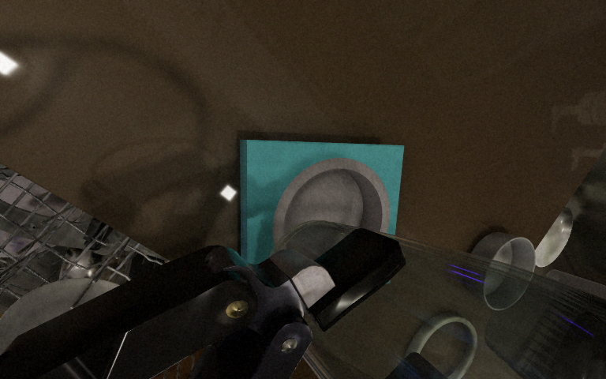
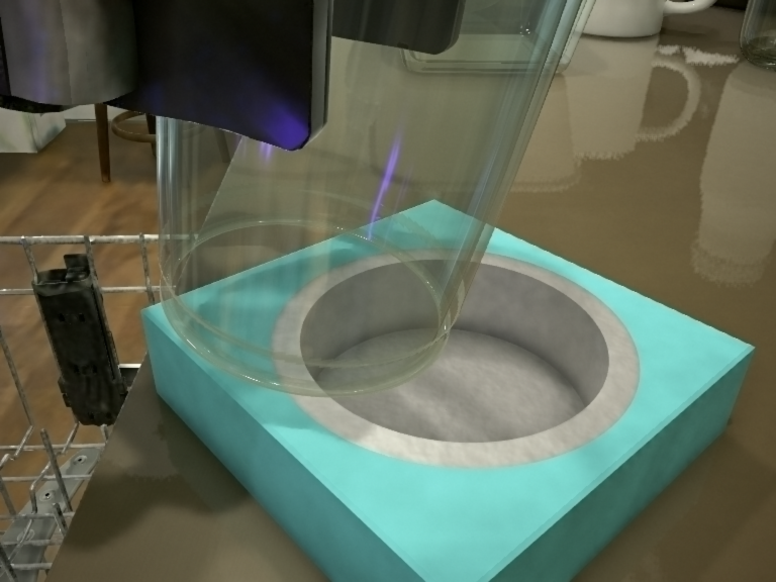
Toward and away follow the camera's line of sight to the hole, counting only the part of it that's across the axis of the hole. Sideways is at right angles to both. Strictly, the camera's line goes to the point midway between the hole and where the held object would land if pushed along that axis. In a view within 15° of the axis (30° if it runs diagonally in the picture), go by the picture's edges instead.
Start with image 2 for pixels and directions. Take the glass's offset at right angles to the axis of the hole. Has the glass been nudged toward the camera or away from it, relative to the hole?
Toward it
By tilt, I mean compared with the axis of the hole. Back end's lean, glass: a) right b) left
a
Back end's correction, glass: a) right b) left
b
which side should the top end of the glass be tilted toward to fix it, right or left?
left
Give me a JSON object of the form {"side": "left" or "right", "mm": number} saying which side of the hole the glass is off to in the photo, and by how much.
{"side": "left", "mm": 33}
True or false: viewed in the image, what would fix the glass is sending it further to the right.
True
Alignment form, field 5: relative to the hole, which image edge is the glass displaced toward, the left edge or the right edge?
Left edge
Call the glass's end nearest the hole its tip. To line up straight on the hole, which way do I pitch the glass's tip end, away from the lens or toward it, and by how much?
Toward the lens, 3.2°
